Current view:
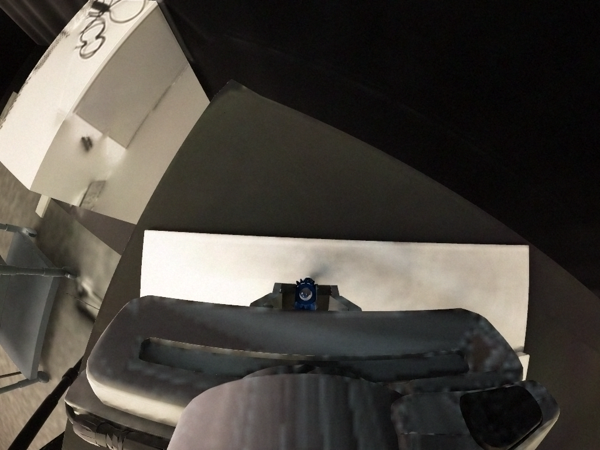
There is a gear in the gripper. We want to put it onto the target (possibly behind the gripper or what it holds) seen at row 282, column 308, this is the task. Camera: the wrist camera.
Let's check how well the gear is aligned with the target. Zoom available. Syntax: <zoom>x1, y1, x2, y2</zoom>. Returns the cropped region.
<zoom>240, 250, 340, 350</zoom>
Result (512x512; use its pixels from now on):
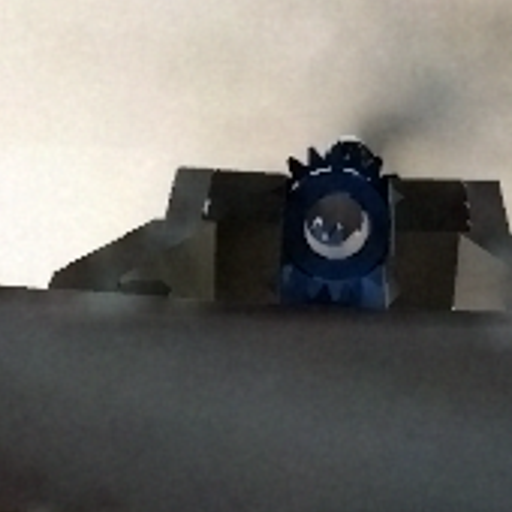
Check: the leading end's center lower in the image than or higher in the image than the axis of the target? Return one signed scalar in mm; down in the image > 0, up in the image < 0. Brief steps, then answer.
Leading end at [334, 217], target at [348, 165]
Gap along the axis ≈ 2.3 mm
Pushed straight on, it lands at [334, 216]
Its miss has a component of 51.2 px down in the image
Scale that way ≈ 6.8 px/mm
Offset = 51.2 / 6.8 = 7.5 mm
=> 7.5
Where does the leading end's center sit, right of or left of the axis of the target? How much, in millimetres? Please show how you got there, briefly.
Leading end at [334, 217], target at [348, 165]
Gap along the axis ≈ 2.3 mm
Pushed straight on, it lands at [334, 216]
Its miss has a component of 14.6 px left
Scale that way ≈ 6.87 px/mm
Offset = 14.6 / 6.87 = 2.1 mm
=> left, 2.1 mm
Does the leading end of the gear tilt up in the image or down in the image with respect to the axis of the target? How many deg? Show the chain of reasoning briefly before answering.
Leading end at [334, 217]
20 mm back along its center line: [336, 226]
If it were straight, that would be at [334, 230]
The difference has a component of 3.5 px up in the image
At about 7.55 px/mm, that's 3.5 / 7.55 = 0.5 mm
Its tail end leans asin(0.5 / 20) = 1° that way, so its leading end points down in the image
=> down, 1 degree
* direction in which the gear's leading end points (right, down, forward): [0.00, 0.17, 0.98]
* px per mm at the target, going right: 6.9
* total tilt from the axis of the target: 1 degree
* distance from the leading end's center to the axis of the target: 7.8 mm
